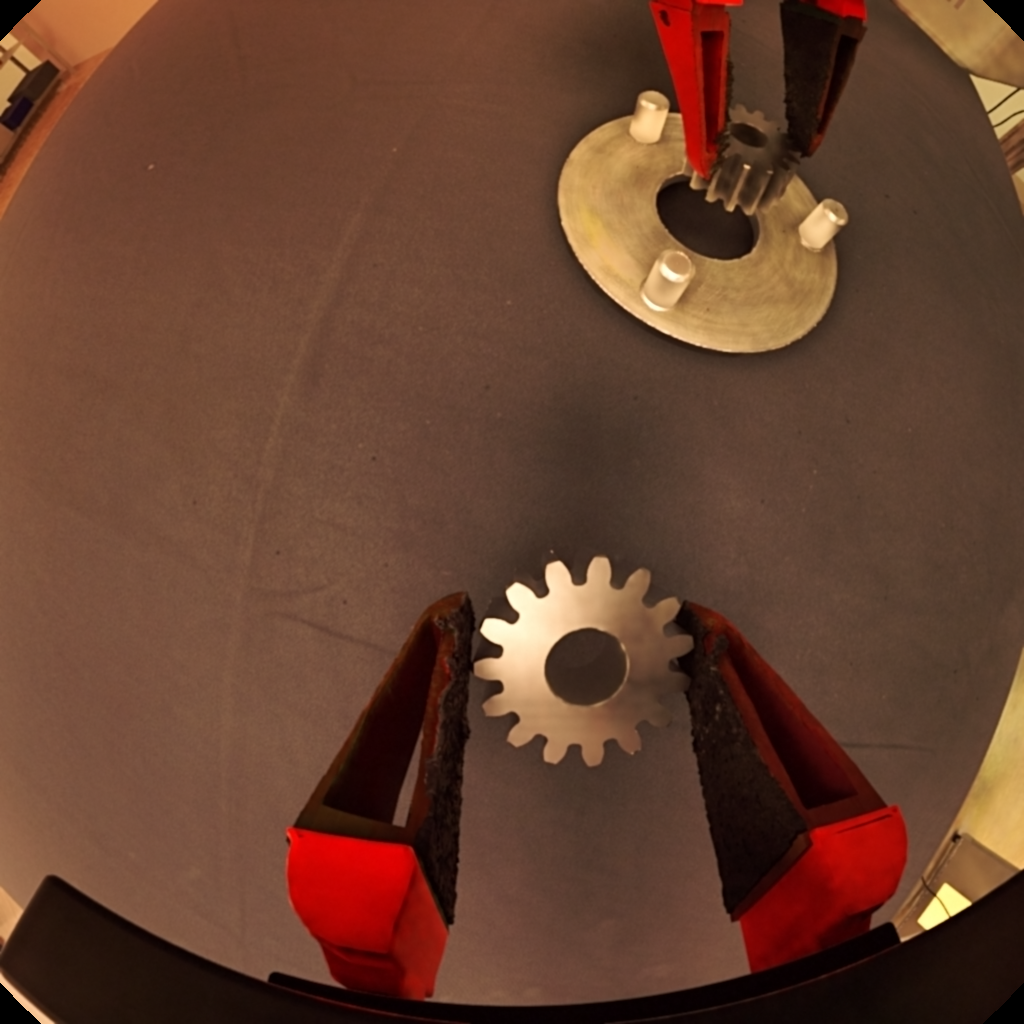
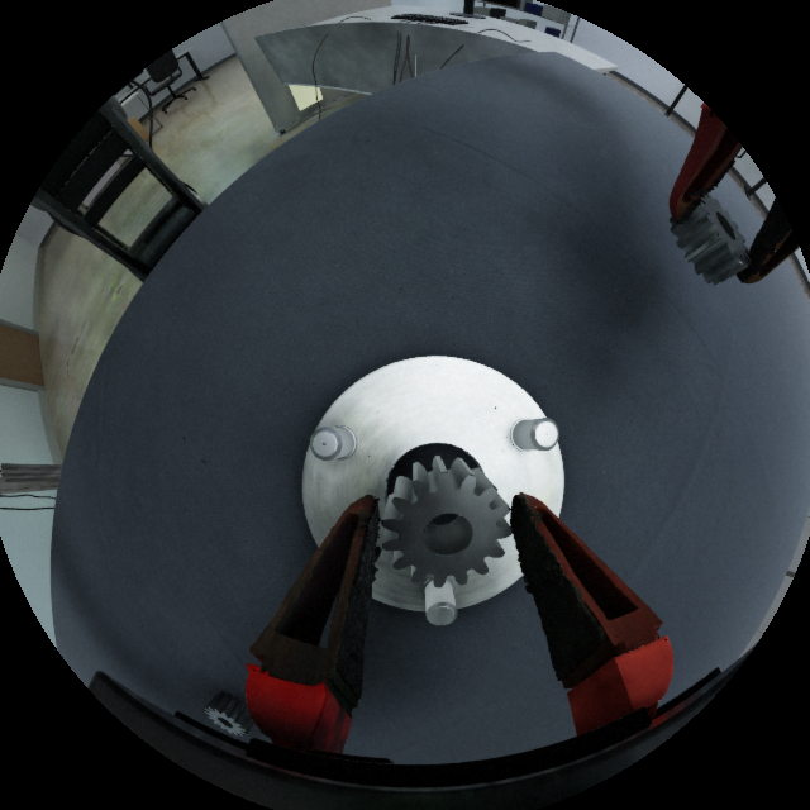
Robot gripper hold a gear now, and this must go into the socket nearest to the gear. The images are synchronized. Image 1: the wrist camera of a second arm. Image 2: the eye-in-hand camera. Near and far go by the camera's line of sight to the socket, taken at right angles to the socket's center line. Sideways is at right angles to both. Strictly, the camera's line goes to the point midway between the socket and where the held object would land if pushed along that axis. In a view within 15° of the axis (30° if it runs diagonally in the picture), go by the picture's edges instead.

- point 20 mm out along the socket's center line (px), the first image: (724, 188)
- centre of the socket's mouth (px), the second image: (436, 494)
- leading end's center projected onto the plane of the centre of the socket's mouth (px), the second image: (436, 493)
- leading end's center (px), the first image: (731, 178)
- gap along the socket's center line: 2.79 cm

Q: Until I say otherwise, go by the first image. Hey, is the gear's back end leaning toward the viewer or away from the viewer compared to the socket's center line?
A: away

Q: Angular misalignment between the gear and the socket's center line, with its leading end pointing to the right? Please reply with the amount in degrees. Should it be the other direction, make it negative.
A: +6.2

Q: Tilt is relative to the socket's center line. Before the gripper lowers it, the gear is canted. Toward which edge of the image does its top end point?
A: Left
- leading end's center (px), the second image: (441, 507)
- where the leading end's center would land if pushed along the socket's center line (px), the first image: (710, 213)
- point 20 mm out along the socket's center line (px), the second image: (440, 504)
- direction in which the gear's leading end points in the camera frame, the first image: [0.09, 0.11, 0.99]
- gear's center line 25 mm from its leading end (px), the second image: (448, 535)
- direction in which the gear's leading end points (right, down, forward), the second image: [0.03, -0.02, 1.00]

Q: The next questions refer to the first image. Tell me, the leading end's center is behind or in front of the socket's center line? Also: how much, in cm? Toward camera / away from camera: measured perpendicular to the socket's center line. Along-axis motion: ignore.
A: in front, 0.02 cm
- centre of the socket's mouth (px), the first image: (709, 213)
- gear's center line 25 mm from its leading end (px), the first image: (748, 134)
